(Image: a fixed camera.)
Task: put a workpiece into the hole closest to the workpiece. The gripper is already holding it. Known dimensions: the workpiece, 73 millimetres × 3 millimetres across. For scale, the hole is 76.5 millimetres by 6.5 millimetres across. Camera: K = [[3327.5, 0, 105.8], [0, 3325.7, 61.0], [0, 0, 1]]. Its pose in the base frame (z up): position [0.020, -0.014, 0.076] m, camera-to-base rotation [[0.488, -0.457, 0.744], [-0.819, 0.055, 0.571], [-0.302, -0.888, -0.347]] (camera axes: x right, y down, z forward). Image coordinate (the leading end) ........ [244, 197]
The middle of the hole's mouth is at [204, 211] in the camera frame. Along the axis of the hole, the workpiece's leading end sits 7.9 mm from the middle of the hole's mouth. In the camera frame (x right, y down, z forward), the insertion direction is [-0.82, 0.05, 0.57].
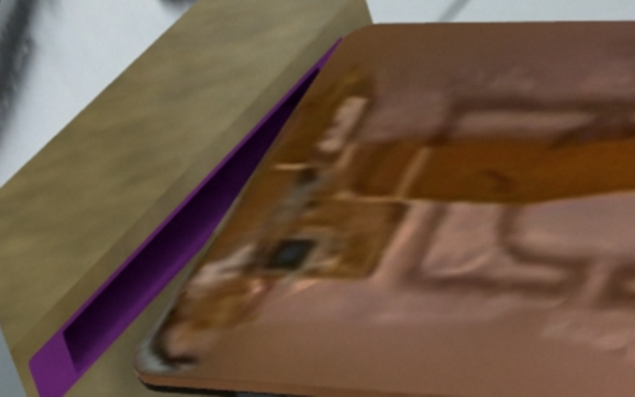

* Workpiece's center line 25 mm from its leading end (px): [397, 201]
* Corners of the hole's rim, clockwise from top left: [318, 66], [330, 104], [77, 374], [62, 332]
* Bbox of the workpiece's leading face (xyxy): [125, 31, 352, 378]
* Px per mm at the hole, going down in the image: 7.1
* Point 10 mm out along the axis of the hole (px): [265, 209]
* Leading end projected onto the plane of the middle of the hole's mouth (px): [196, 199]

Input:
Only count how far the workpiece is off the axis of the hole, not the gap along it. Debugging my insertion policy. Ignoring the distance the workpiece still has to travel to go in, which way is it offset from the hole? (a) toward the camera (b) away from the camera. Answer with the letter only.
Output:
a

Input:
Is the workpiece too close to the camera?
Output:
Yes.

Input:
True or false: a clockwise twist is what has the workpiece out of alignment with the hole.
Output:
False

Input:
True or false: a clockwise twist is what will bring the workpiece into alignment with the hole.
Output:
True

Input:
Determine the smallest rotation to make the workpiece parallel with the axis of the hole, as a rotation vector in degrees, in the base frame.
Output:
[-2, 0, 4]

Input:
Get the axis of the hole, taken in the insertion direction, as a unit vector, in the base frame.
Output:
[0.00, 1.00, 0.00]

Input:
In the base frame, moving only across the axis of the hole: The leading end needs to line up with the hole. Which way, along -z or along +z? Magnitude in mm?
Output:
2.5 mm -z

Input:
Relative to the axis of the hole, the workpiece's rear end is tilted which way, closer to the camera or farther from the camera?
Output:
Closer

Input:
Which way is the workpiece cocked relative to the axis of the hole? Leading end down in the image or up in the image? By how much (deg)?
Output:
3 deg up

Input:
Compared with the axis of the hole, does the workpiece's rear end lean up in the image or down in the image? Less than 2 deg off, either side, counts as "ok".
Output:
Down
